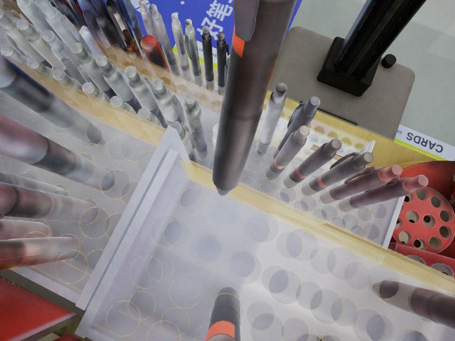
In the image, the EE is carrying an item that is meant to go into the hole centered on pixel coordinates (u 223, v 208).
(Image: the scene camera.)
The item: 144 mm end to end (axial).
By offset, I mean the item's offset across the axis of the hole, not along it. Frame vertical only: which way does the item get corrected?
Toward the bottom
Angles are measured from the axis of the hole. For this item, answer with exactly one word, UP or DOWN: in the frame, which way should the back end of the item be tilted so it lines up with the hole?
DOWN
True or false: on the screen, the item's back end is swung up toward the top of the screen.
True
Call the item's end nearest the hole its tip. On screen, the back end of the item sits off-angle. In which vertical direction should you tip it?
Down
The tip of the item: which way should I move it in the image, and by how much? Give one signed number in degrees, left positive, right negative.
-5°
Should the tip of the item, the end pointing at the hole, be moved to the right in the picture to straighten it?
Yes
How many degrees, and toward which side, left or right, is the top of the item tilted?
5 degrees, right
